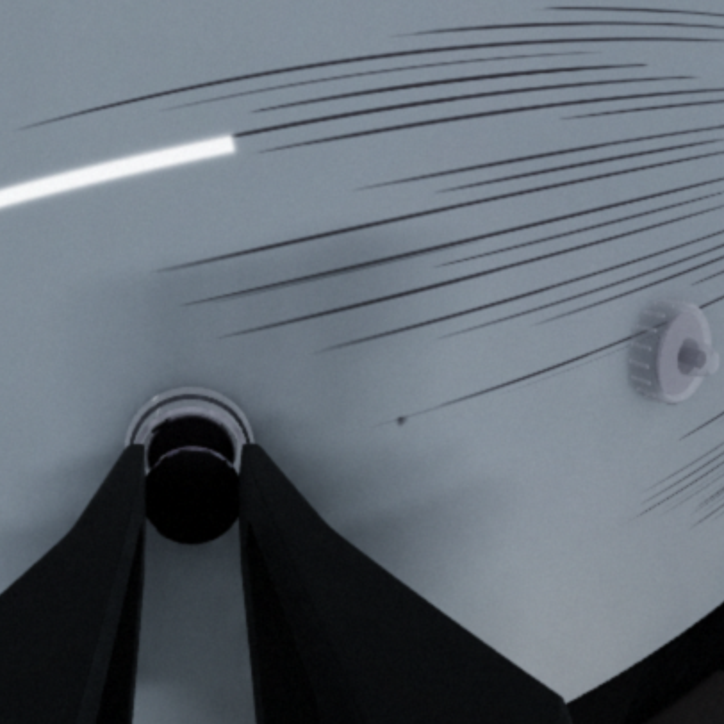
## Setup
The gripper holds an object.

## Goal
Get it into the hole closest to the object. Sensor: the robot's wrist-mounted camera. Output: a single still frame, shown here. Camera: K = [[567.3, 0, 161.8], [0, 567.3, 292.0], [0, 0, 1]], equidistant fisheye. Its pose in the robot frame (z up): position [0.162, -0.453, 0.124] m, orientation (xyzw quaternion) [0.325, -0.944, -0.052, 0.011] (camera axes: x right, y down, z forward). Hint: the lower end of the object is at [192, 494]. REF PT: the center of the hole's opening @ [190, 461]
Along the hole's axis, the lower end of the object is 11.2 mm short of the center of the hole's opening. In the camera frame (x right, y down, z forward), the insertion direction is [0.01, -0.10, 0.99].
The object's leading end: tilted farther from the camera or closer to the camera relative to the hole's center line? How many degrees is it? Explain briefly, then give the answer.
If it were straight, the object would be seen about 26° from end-on
It's seen about 15° from end-on
Its back end leans 26 - 15 = 11° closer to the camera, so its leading end points farther from the camera
Answer: 11° farther
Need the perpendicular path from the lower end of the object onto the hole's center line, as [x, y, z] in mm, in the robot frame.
[1.4, -2.0, 0.0]
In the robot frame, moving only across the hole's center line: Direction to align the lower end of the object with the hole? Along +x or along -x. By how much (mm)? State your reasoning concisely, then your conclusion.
Move right ≈ 0.3 mm, along [-0.73, -0.69, 0.00]
Move farther from the camera ≈ -2.4 mm, along [-0.69, 0.73, 0.00]
x: 0.3 × -0.73 + -2.4 × -0.69 = 1.4 mm
Answer: 1.4 mm +x
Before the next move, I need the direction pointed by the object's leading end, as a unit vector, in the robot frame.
[-0.13, 0.16, -0.98]
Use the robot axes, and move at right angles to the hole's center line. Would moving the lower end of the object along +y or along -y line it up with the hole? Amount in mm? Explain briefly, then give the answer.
Move right ≈ 0.3 mm, along [-0.73, -0.69, 0.00]
Move farther from the camera ≈ -2.4 mm, along [-0.69, 0.73, 0.00]
y: 0.3 × -0.69 + -2.4 × 0.73 = -2.0 mm
Answer: 2.0 mm -y
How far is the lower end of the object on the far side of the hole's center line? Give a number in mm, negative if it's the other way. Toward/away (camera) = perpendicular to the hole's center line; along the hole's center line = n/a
2.4
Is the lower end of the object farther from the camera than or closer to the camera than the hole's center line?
farther
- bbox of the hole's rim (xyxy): [139, 413, 241, 506]
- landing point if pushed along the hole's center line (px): [190, 471]
